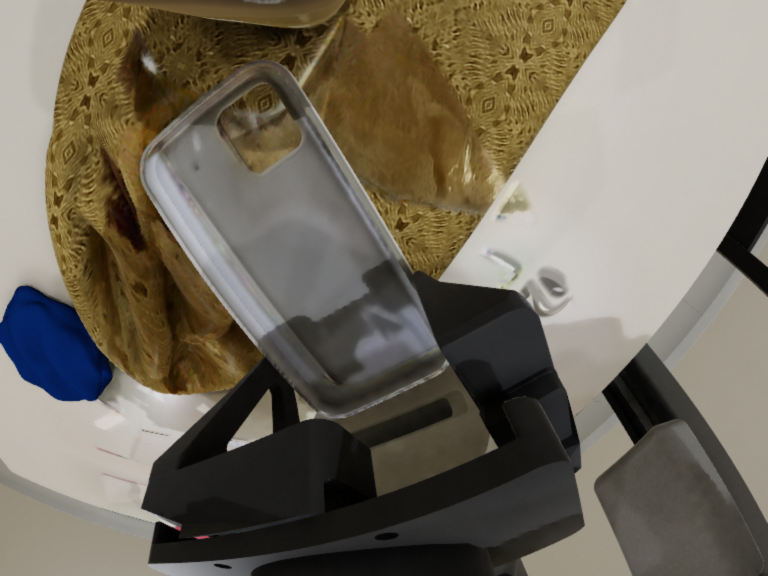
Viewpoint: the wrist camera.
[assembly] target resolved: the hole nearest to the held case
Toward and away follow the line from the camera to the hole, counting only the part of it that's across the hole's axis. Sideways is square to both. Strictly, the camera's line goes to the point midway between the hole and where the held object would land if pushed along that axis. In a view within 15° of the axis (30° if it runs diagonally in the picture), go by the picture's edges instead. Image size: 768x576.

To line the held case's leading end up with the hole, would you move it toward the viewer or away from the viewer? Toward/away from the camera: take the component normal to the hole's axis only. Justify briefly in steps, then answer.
Leading end at (392, 391), hole at (389, 430)
Gap along the axis ≈ 39.9 mm
Pushed straight in, it lands at (421, 426)
Its miss has a component of 18.8 px toward the viewer
Scale that way ≈ 1.46 px/mm
Offset = 18.8 / 1.46 = 12.9 mm
Answer: Away
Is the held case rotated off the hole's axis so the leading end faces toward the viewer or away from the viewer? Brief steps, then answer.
If it were straight, the held case would be seen about 40° from end-on
It's seen about 54° from end-on
Its back end leans 54 - 40 = 14° away from the viewer, so its leading end points toward the viewer
Answer: Toward
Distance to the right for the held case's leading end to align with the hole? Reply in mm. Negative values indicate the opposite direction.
-14.5
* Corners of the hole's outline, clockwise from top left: (331, 440), (447, 396), (453, 415), (333, 460)
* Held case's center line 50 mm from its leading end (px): (332, 310)
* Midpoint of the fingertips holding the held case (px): (345, 325)
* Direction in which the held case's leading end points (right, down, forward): [0.50, 0.79, 0.36]
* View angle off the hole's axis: 36 deg
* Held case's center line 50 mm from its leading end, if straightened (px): (338, 324)
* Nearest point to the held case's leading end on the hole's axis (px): (355, 396)
